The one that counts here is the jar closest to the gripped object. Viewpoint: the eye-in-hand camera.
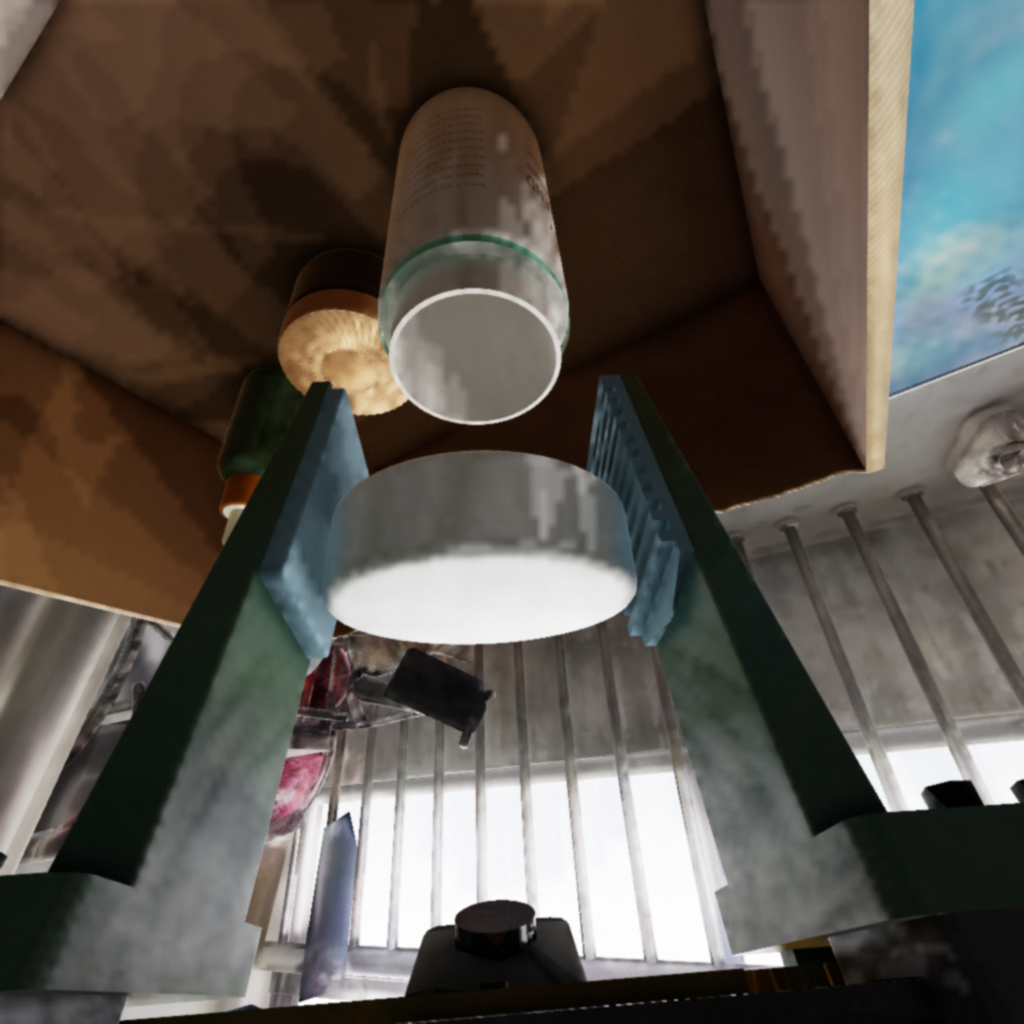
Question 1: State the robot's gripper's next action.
Tilt the gripped object's tail end 4.5 deg toward the camera, pivoting on its leading end. Move the gripped object 0.9 cm away from the camera. Then push it straight on.
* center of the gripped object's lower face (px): [481, 526]
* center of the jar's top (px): [476, 366]
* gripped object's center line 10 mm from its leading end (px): [482, 579]
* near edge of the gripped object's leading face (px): [479, 445]
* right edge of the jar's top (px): [561, 366]
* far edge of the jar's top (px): [477, 425]
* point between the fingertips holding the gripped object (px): [478, 430]
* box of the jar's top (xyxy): [388, 288, 561, 424]
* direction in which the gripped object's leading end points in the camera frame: [-0.05, -0.89, 0.46]
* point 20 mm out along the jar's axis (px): [477, 426]
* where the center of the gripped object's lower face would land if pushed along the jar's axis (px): [476, 336]
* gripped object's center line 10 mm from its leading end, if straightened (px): [482, 577]
